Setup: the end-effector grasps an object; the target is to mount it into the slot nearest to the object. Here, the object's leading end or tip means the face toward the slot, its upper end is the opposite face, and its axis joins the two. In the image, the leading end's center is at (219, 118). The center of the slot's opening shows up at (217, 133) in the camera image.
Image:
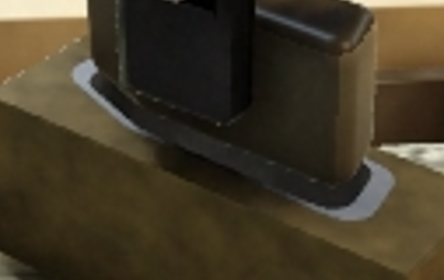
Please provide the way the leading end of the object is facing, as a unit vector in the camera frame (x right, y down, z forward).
[0.04, 0.79, 0.61]

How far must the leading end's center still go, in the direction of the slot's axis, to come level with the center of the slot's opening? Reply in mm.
3 mm

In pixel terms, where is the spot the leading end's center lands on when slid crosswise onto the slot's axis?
(218, 117)

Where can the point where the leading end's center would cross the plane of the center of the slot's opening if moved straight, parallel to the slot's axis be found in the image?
(218, 134)

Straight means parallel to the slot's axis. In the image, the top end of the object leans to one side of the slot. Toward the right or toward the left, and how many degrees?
Toward the left, 4°

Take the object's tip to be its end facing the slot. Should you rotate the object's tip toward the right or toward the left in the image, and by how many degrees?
Toward the left, 4°

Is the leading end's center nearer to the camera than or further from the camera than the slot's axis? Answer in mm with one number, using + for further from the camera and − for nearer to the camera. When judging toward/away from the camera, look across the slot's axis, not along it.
0

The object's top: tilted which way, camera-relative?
Toward the camera.

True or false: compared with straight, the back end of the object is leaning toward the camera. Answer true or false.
true

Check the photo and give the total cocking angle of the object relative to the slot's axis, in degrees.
7
